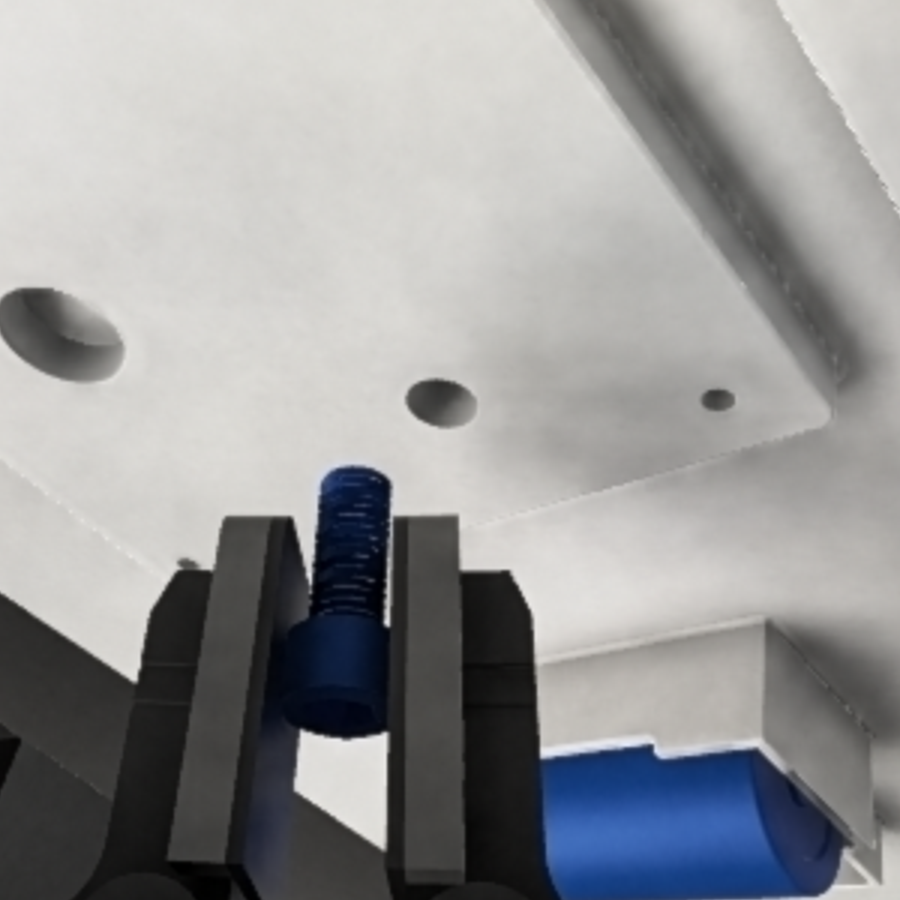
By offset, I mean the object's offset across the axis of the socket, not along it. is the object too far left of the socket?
yes

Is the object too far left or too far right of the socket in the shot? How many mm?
Left, 7.5 mm

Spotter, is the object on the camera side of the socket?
Yes

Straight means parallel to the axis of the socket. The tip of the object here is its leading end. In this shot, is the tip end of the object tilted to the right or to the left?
It's tilted to the left.

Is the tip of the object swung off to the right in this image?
No.
